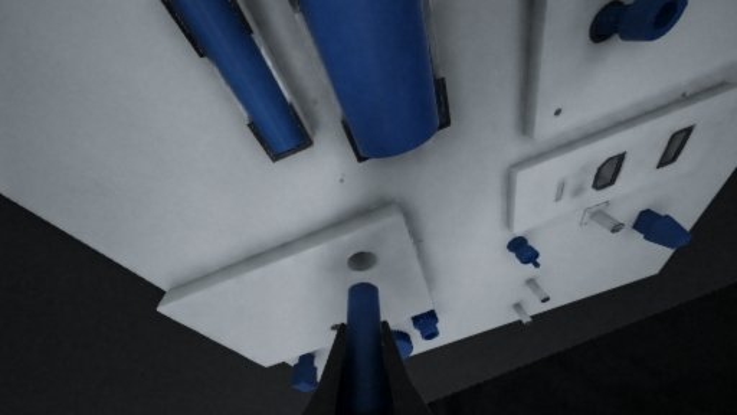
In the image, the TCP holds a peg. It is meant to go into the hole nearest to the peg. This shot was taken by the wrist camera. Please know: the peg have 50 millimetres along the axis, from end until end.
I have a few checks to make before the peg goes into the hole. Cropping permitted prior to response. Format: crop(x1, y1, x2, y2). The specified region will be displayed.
crop(290, 185, 520, 415)
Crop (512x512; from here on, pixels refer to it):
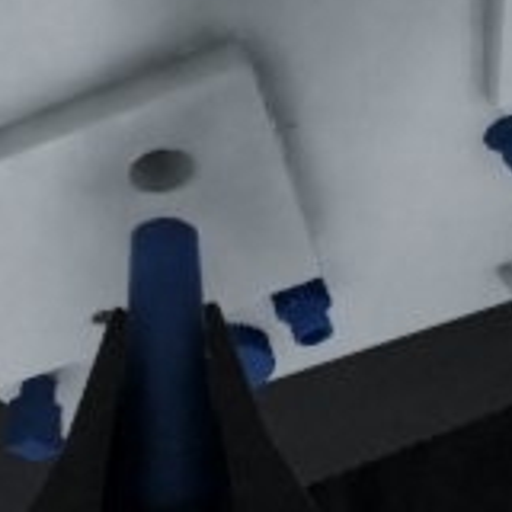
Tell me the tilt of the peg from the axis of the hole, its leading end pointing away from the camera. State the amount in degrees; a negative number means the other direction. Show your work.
Leading end at (164, 237)
30 mm back along its center line: (168, 378)
If it were straight, that would be at (187, 378)
The difference has a component of 2.0 px toward the camera
At about 2.28 px/mm, that's 2.0 / 2.28 = 0.9 mm
Its tail end leans asin(0.9 / 30) = 2° that way, so its leading end points away from the camera
=> 2
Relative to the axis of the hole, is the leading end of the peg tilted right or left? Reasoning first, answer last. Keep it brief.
Leading end at (164, 237)
30 mm back along its center line: (168, 378)
If it were straight, that would be at (187, 378)
The difference has a component of 18.5 px left
At about 5.42 px/mm, that's 18.5 / 5.42 = 3.4 mm
Its tail end leans asin(3.4 / 30) = 7° that way, so its leading end points right
=> right
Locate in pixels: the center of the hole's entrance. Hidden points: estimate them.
(161, 171)
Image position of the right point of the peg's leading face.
(198, 234)
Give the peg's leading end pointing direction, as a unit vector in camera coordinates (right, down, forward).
[-0.04, -0.57, 0.82]
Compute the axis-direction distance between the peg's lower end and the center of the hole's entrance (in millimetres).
19.7 mm
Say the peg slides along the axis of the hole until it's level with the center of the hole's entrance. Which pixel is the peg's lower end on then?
(153, 172)
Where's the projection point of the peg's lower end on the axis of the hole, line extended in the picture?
(172, 236)
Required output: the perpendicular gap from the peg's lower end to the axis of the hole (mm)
2.0 mm
